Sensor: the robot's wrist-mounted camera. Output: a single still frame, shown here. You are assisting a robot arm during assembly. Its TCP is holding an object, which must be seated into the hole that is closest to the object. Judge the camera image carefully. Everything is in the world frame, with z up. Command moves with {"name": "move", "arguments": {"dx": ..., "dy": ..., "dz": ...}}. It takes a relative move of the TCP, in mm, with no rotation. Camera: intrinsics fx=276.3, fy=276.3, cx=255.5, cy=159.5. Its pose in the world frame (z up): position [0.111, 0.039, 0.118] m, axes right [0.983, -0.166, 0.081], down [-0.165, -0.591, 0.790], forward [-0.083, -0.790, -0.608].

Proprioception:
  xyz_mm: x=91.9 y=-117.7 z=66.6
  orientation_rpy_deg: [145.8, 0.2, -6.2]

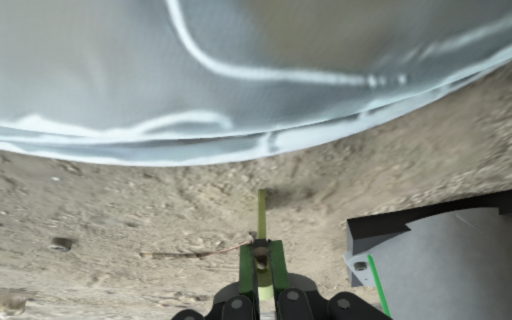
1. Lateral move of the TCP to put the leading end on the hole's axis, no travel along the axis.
{"name": "move", "arguments": {"dx": -0.1, "dy": 0.0, "dz": 0.4}}
